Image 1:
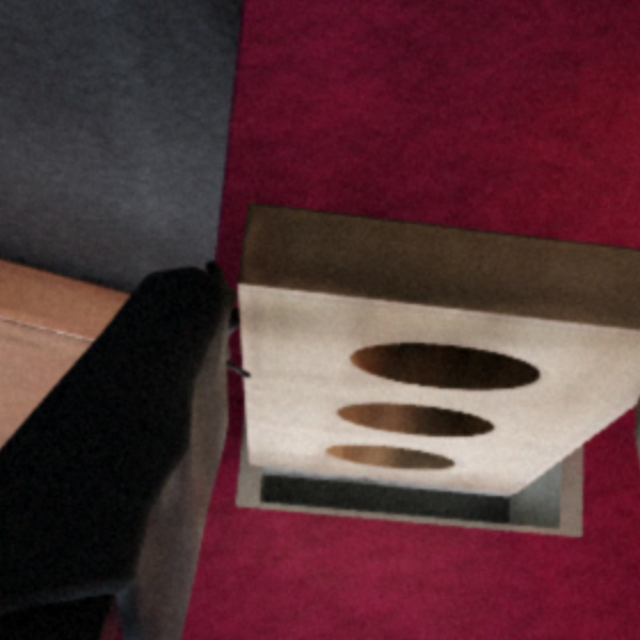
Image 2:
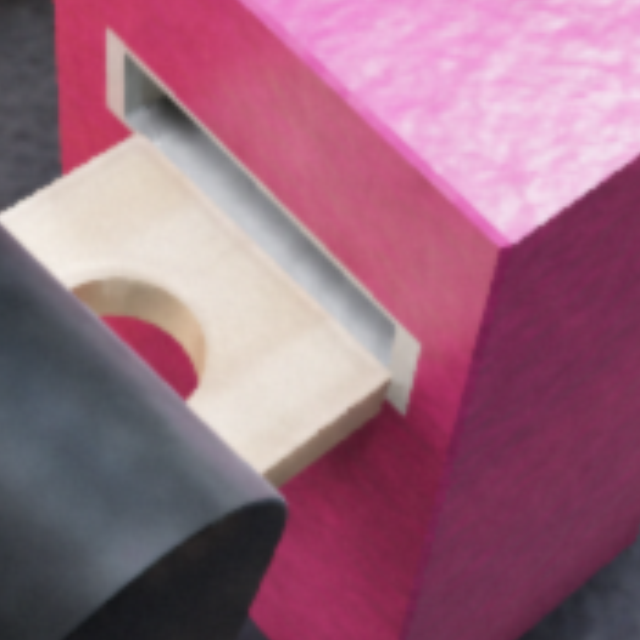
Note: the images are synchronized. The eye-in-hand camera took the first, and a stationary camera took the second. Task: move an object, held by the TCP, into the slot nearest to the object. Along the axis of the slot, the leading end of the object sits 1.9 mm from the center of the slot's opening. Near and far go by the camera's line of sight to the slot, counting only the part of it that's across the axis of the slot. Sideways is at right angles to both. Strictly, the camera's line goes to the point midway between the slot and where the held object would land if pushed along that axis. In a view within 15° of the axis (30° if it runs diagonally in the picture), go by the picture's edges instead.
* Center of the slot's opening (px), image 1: x=413, y=474
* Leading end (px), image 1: x=384, y=455
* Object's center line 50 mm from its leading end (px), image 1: x=443, y=346
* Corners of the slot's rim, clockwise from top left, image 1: x=266, y=419, x=561, y=447, x=560, y=529, x=259, y=502
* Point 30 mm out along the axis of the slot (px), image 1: x=466, y=397
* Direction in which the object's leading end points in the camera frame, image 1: [-0.07, 0.22, 0.97]
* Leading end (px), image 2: x=258, y=266
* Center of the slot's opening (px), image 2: x=250, y=215
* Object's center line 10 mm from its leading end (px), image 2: x=159, y=332
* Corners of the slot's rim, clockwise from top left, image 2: x=124, y=50, x=396, y=326, x=384, y=389, x=124, y=119
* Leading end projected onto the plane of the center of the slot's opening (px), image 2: x=278, y=253
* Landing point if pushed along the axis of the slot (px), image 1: x=382, y=460

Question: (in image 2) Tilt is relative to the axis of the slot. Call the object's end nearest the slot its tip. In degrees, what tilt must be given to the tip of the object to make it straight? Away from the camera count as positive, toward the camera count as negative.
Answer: -5°

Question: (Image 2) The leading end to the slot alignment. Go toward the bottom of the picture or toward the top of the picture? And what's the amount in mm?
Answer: Up, 3.7 mm

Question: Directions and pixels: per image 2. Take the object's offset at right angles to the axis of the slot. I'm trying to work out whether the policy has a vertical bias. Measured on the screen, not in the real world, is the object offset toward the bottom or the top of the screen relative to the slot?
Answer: Bottom

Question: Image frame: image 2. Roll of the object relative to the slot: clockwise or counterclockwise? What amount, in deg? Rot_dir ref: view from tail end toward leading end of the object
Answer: Clockwise, 2°

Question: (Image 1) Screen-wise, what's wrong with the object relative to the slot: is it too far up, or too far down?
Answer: It's too far up on the screen.
